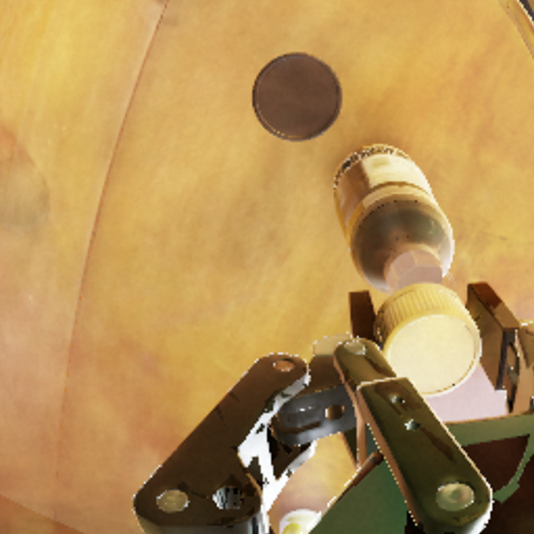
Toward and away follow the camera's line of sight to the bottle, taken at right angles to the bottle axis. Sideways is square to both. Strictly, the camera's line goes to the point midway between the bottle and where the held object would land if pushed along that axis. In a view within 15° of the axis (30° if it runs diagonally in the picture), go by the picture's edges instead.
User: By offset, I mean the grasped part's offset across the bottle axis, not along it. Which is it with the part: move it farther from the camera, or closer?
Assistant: Move it farther from the camera, 7.8 mm.
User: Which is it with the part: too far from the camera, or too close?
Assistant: Too close to the camera, 7.8 mm.
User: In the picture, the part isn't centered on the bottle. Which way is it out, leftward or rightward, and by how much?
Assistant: Leftward, 6.2 mm
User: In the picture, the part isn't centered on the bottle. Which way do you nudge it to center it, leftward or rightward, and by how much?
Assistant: Rightward, 6.2 mm
